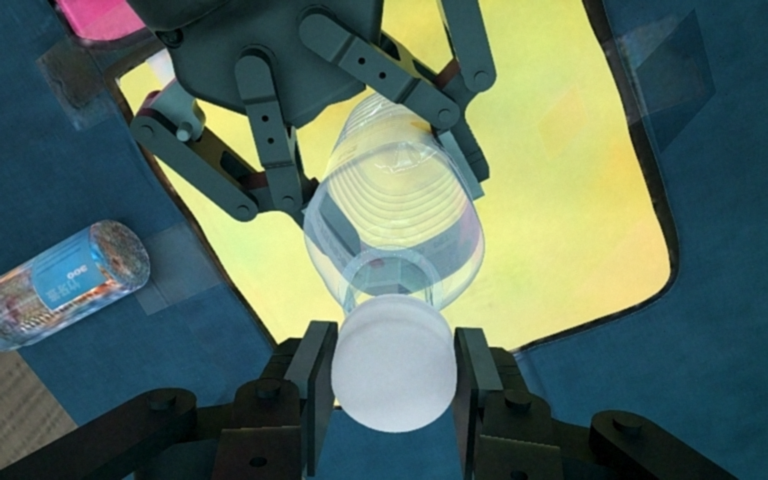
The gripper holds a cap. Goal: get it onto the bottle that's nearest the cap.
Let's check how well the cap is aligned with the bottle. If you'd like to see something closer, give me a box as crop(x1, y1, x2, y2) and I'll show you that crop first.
crop(310, 240, 490, 420)
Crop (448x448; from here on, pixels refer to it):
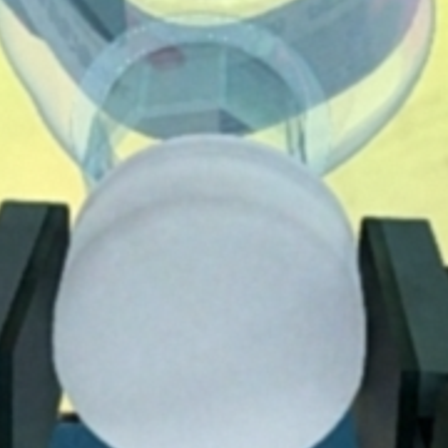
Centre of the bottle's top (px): [196, 198]
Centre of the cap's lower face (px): [212, 266]
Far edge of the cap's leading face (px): [203, 391]
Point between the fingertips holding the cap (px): [209, 320]
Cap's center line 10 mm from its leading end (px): [210, 314]
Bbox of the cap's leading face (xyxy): [68, 133, 358, 391]
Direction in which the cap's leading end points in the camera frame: [0.04, -0.33, 0.94]
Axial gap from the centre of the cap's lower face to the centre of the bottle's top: 6.9 mm
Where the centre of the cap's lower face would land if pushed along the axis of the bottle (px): [214, 232]
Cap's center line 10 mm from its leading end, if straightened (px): [209, 320]
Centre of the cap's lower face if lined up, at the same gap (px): [194, 231]
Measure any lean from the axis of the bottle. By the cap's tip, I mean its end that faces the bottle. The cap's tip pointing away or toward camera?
away
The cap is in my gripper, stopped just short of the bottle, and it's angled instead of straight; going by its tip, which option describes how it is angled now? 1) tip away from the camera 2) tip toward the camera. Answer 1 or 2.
1
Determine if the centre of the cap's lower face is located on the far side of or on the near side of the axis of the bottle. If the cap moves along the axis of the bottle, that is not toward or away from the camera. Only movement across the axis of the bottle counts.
Far side
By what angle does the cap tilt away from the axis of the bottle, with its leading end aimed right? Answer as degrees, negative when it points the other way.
-0.1
